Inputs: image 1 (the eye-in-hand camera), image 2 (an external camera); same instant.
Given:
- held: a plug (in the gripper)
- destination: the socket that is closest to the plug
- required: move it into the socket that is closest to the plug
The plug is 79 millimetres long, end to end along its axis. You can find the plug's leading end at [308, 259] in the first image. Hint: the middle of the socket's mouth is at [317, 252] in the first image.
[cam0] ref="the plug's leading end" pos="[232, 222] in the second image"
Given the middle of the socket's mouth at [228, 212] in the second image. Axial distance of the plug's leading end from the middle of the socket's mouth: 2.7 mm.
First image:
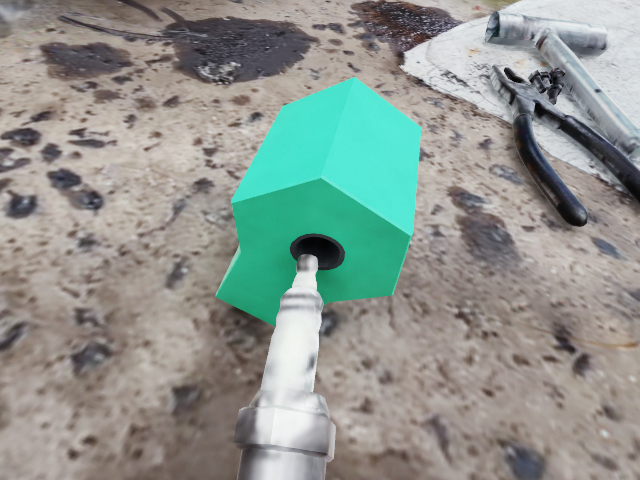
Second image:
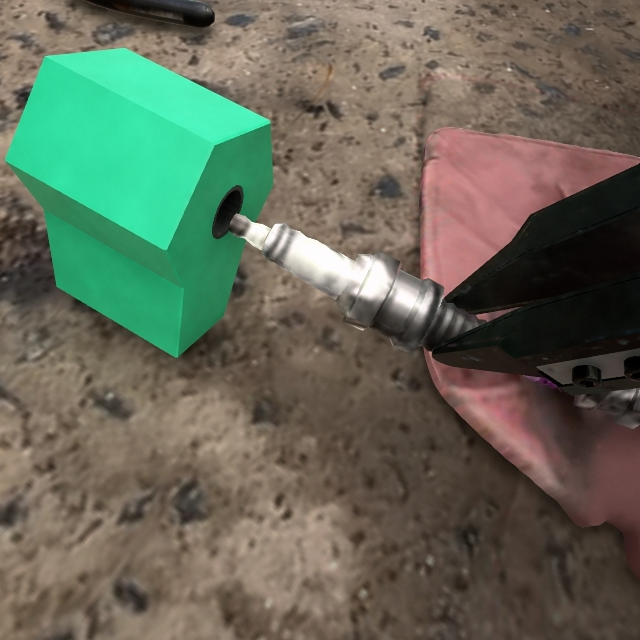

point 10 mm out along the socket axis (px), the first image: [308, 281]
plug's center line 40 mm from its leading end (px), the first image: [282, 420]
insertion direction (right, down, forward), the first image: [0.21, -0.73, 0.65]
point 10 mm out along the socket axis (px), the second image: [259, 229]
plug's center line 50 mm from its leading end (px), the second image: [396, 304]
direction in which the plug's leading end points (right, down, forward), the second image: [-0.89, -0.45, -0.03]
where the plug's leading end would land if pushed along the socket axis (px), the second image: [224, 217]
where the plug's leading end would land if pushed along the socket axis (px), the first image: [310, 251]
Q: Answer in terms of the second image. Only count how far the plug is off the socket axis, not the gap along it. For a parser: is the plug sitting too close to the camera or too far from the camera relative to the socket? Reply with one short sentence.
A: It is too close to the camera.
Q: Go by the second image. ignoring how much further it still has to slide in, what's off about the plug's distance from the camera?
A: it's too close
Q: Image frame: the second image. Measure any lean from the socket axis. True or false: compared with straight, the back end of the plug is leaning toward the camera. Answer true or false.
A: false
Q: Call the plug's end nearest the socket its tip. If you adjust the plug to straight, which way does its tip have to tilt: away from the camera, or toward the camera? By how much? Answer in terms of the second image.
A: Away from the camera, 10 degrees
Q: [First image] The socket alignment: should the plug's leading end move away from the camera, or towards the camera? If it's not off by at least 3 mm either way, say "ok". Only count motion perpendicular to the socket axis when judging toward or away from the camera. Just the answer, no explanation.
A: ok
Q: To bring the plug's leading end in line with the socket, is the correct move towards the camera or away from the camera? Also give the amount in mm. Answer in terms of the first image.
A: towards, 0.4 mm
